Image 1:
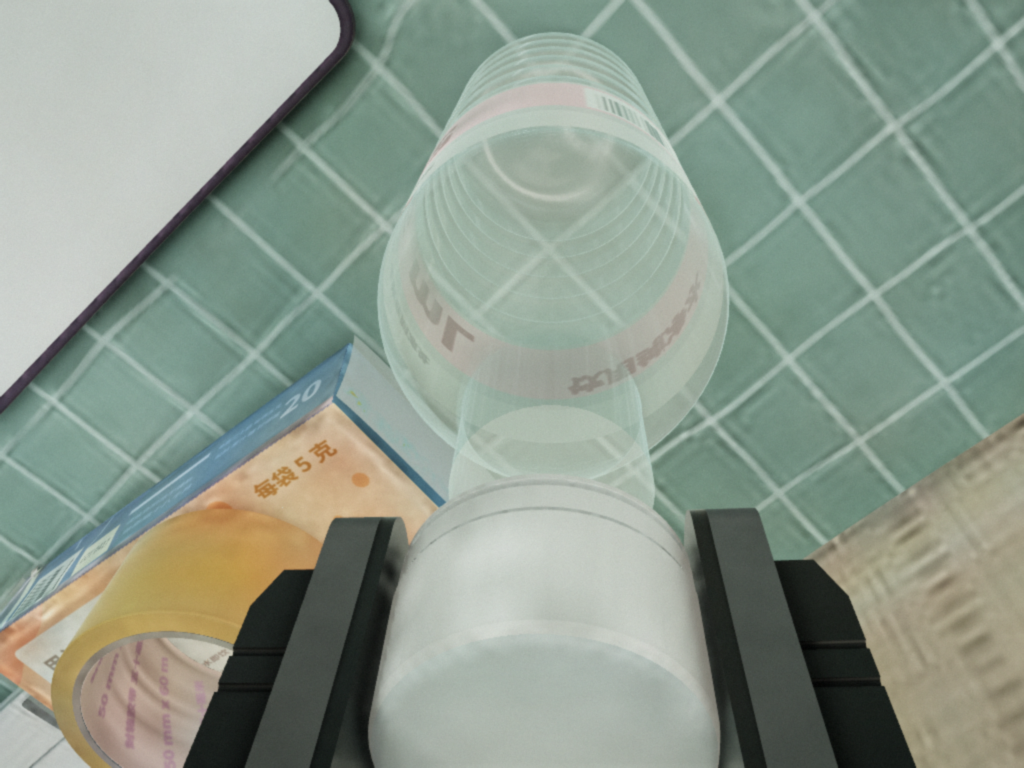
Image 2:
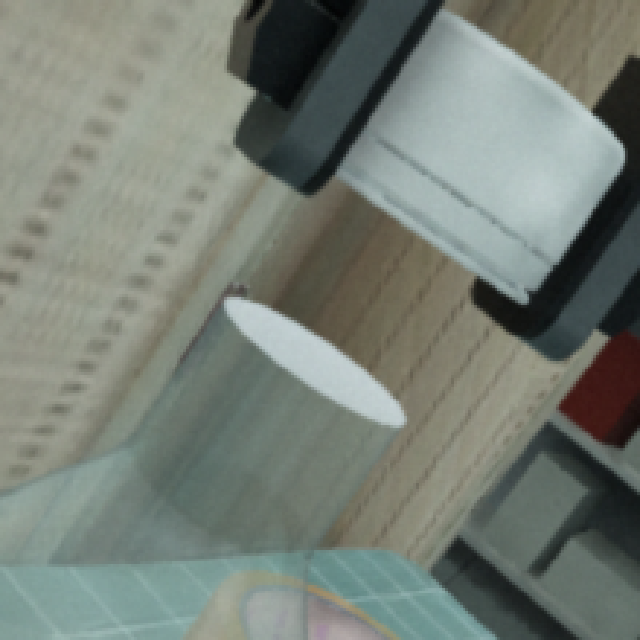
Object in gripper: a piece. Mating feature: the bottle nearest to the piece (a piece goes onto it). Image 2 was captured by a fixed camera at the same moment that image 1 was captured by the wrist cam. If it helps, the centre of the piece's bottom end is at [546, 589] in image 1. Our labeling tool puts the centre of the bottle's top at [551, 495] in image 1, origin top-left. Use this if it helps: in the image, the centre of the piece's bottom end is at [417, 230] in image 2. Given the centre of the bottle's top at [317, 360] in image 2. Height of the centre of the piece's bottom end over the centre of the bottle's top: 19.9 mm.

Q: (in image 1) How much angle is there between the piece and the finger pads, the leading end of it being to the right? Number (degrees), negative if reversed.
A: 0
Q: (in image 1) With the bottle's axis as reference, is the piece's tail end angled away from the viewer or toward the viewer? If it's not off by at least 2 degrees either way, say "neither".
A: away
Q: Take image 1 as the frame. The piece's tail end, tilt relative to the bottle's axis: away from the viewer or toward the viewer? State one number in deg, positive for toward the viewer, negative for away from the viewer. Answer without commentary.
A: -3
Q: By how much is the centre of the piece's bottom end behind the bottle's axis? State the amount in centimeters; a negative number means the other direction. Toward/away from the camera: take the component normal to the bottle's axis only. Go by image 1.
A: -0.2
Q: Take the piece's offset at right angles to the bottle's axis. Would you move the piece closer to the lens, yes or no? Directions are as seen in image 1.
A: No
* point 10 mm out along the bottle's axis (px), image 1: [550, 544]
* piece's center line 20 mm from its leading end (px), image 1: [543, 752]
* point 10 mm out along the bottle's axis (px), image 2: [364, 293]
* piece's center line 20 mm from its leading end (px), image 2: [515, 85]
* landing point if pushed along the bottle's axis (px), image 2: [322, 367]
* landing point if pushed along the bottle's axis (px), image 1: [547, 484]
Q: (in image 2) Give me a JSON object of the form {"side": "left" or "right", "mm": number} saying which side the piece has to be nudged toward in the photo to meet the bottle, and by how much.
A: {"side": "left", "mm": 1}
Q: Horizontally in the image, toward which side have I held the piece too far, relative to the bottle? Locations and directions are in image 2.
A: The right.
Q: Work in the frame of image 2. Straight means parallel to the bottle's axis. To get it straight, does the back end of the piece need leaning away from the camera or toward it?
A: Toward the camera
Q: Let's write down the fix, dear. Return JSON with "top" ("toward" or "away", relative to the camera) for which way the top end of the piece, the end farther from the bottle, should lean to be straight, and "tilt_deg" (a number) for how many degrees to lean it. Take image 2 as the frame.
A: {"top": "toward", "tilt_deg": 3}
